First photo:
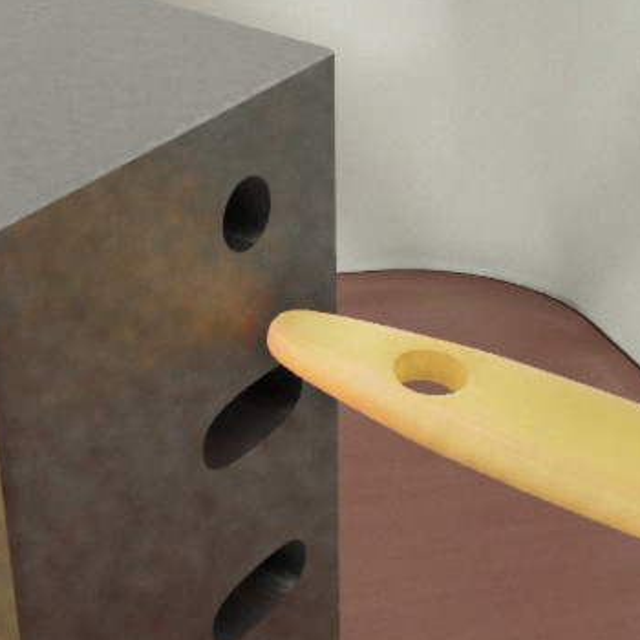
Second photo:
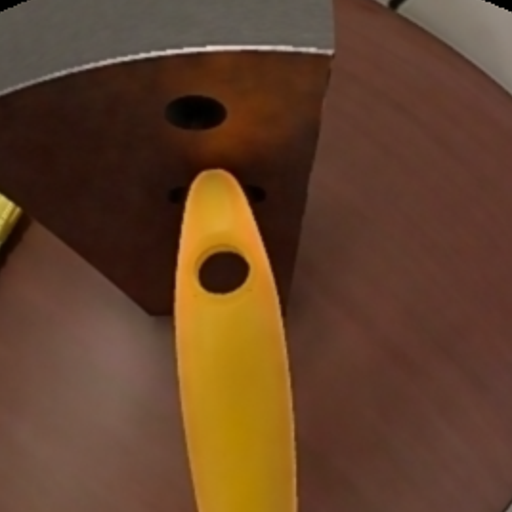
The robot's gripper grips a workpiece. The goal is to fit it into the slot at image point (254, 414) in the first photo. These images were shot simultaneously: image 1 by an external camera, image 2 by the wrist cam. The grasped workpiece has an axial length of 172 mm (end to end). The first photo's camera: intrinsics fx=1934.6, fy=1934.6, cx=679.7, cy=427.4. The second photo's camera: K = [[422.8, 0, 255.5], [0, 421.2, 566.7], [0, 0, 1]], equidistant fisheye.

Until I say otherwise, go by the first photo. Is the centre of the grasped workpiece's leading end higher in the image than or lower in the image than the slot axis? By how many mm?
Higher, 9 mm
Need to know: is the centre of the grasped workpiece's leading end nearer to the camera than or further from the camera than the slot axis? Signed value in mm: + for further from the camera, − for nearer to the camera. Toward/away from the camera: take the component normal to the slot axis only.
-6
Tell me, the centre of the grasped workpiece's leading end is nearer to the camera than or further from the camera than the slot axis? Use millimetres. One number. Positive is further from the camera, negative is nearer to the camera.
-6
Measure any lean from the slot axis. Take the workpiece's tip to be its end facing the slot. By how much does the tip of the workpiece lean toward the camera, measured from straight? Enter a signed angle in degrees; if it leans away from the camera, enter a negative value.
12°
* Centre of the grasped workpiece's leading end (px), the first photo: [271, 327]
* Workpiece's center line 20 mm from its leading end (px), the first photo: [453, 397]
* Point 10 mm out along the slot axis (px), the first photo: [336, 443]
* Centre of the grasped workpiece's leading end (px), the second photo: [212, 171]
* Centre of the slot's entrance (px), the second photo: [215, 194]
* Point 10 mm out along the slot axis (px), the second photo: [211, 242]
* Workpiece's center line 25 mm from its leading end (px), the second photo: [228, 320]
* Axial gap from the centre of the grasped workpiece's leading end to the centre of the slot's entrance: 2 mm
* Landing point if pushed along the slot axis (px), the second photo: [213, 162]
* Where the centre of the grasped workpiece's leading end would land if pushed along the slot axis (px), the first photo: [256, 322]
